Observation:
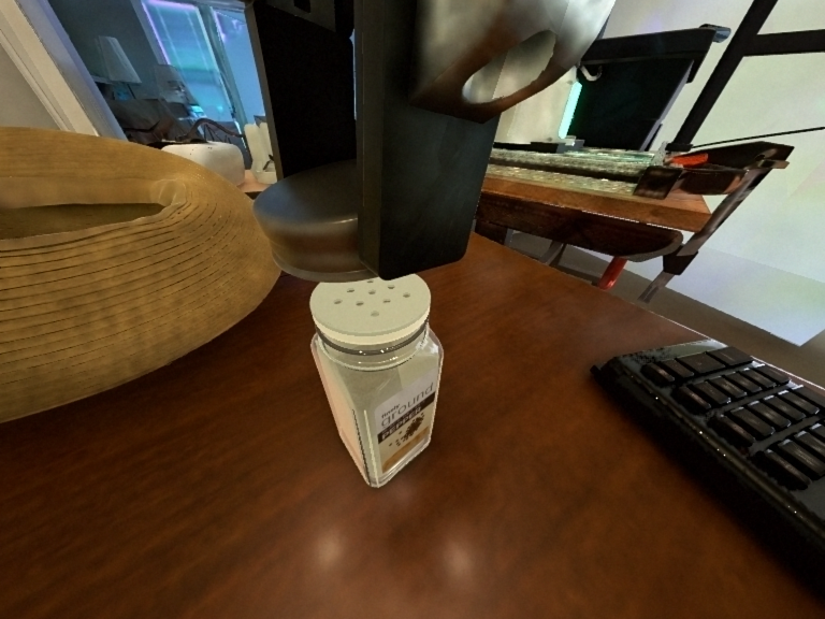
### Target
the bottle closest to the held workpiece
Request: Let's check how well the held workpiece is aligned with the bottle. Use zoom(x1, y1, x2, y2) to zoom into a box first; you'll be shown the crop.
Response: zoom(240, 160, 510, 430)
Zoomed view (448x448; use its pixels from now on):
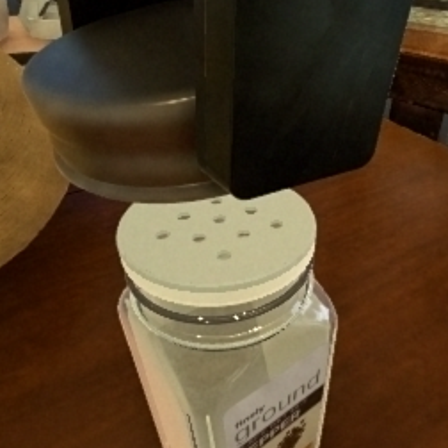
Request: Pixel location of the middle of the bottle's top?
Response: [219, 218]
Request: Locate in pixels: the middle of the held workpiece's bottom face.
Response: [203, 116]
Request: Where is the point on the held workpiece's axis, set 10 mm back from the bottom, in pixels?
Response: [186, 49]
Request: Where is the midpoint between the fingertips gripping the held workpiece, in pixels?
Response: [192, 118]
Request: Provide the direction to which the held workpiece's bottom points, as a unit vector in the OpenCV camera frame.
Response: [0.09, 0.70, 0.70]
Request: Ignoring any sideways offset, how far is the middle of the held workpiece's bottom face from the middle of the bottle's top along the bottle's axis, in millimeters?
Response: 22.7 mm
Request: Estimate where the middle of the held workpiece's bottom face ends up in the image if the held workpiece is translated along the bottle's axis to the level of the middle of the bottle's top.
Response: [215, 233]
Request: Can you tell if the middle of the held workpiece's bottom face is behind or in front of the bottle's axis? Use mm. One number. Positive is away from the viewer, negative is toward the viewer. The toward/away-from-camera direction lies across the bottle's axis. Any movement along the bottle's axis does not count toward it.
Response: -4.7
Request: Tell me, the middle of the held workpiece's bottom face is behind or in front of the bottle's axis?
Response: In front
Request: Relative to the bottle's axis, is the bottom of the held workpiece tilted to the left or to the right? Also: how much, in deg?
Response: Right, 8.1°
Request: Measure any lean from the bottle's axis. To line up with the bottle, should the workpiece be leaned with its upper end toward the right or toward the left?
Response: Its upper end should be leaned toward the right.
